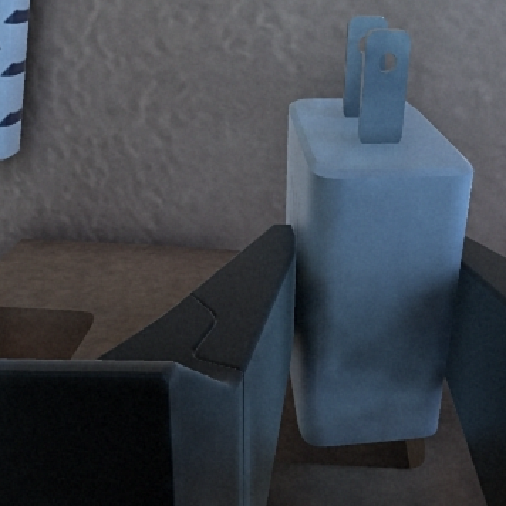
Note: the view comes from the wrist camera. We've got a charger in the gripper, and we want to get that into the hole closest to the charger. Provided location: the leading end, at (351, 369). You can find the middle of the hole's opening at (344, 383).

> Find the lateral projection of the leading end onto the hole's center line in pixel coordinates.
(345, 373)

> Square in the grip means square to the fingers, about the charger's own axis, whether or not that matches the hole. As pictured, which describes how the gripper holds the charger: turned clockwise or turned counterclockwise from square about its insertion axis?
It's held turned counterclockwise from square.

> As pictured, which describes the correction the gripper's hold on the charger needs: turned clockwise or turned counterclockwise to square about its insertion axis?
It needs to be turned clockwise.

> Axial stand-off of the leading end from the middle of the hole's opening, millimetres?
2.2 mm

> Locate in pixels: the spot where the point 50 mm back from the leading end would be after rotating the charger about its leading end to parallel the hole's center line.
(373, 110)

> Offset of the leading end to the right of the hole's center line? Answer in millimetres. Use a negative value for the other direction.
1.1

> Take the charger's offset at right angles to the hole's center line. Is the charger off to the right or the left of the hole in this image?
The right

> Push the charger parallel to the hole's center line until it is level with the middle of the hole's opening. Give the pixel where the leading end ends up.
(351, 379)

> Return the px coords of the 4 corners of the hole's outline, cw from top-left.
(282, 321), (401, 327), (430, 470), (265, 461)

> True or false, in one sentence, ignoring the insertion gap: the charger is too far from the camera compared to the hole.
True, it is too far from the camera.

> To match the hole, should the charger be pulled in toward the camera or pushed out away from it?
Pulled in

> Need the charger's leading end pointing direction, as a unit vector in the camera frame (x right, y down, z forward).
[-0.04, 0.94, 0.35]

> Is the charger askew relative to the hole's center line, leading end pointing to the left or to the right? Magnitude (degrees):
Right, 1 deg

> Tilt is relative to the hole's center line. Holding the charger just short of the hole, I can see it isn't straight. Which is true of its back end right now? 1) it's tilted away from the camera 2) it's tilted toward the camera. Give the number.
2

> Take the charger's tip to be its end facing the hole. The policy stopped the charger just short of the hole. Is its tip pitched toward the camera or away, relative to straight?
Its tip is pitched away from the camera.

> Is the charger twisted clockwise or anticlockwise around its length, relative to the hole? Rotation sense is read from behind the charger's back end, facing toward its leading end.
Anticlockwise
